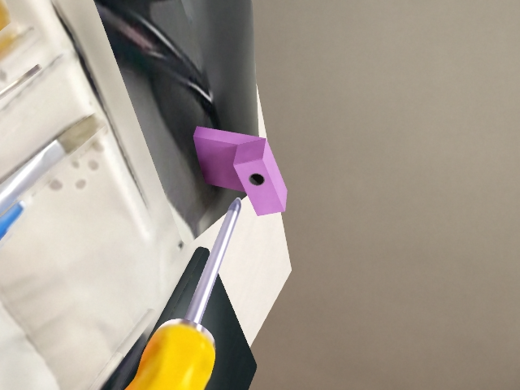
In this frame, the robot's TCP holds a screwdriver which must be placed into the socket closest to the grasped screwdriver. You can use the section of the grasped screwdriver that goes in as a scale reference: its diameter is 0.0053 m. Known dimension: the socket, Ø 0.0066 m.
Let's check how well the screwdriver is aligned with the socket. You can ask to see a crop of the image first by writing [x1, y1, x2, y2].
[190, 160, 290, 260]
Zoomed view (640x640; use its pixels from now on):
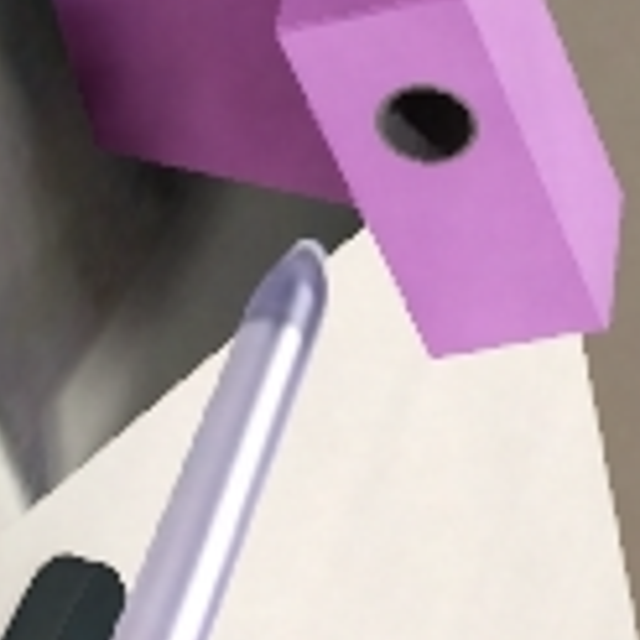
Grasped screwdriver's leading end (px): [310, 252]
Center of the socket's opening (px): [426, 124]
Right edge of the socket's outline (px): [471, 133]
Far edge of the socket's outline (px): [419, 158]
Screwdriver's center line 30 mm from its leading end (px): [211, 508]
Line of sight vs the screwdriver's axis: 35°
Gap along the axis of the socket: 13 mm
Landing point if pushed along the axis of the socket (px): [334, 134]

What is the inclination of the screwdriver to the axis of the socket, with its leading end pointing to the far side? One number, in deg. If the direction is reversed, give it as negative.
9

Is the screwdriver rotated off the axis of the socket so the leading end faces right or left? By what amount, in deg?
Right, 5°

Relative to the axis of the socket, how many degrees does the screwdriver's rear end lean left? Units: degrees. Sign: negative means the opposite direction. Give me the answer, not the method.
5

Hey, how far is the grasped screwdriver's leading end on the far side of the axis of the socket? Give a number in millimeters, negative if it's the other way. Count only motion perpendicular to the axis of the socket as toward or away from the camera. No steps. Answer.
3
